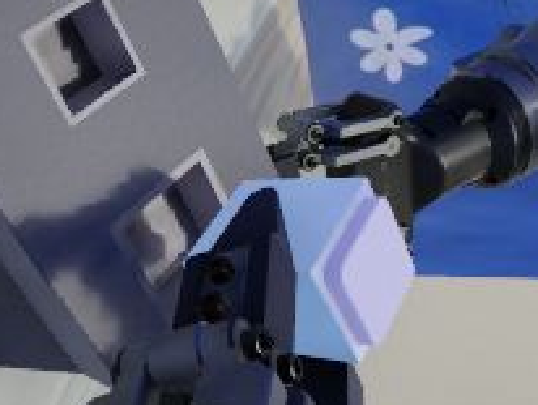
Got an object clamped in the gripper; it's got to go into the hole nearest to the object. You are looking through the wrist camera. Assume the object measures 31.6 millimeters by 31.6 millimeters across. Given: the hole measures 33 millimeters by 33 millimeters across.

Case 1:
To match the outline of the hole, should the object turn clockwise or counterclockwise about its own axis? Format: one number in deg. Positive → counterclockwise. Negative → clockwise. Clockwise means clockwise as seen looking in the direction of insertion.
-5

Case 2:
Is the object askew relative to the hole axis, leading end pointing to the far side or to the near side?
near side

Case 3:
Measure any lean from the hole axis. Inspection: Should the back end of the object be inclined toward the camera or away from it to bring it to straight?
The back end should be inclined 6° toward the camera.

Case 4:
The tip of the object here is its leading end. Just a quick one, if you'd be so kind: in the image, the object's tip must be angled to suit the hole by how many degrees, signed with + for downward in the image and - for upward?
-6°

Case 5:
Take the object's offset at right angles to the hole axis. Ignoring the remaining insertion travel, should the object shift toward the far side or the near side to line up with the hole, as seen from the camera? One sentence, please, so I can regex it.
It should shift toward the near side.
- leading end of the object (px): (240, 262)
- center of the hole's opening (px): (185, 239)
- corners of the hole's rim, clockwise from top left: (118, 229), (199, 160), (243, 248), (172, 318)
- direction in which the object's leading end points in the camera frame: [-0.79, -0.07, 0.61]
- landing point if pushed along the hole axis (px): (188, 251)
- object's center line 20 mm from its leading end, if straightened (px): (294, 274)
